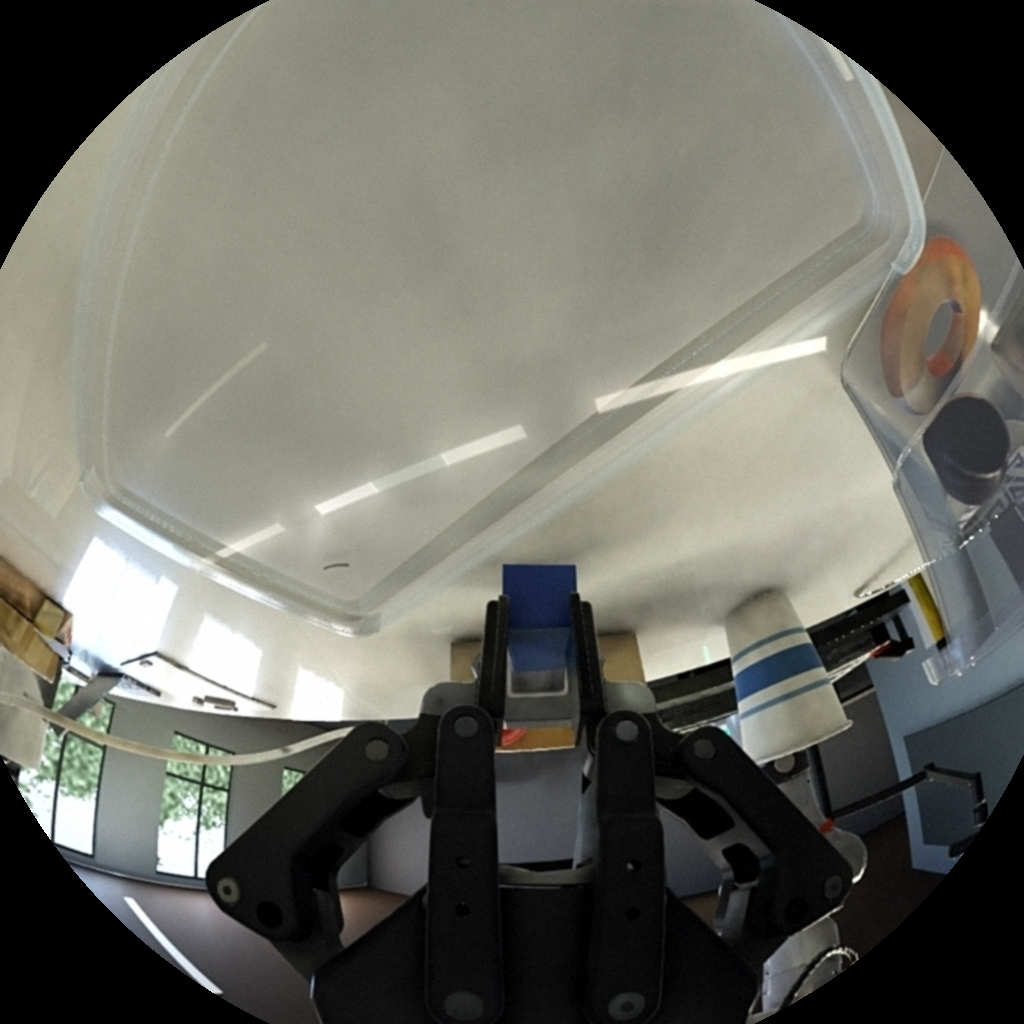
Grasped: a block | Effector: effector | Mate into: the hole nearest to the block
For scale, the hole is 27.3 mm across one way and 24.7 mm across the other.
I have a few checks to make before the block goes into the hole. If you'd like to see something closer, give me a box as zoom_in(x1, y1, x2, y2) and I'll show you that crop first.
zoom_in(420, 580, 620, 780)
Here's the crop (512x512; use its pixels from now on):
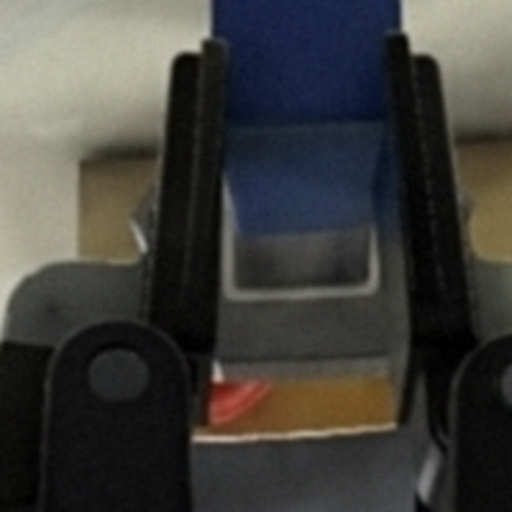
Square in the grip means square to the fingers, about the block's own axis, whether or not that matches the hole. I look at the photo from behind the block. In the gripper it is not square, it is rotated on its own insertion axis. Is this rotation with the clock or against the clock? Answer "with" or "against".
against
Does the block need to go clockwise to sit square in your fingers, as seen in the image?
Yes
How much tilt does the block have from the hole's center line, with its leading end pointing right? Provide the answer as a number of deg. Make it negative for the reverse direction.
+1.2
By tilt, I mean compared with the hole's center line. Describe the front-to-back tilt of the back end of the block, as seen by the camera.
Leaning away from the camera
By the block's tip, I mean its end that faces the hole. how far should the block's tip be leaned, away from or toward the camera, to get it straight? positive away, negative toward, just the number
+9.0°
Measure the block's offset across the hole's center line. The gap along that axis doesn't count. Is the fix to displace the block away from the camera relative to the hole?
Yes
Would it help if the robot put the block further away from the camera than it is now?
Yes
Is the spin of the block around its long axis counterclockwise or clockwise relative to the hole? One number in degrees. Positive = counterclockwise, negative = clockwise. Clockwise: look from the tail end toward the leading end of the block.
+1.2
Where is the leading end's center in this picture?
(307, 161)
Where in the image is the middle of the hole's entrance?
(304, 213)
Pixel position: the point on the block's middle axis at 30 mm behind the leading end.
(309, 24)
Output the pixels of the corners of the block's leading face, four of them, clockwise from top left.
(231, 95), (370, 87), (389, 231), (235, 241)
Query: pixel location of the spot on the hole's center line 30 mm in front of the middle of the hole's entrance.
(308, 145)
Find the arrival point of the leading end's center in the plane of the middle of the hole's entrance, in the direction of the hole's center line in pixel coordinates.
(302, 241)
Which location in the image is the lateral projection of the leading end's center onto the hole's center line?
(309, 127)
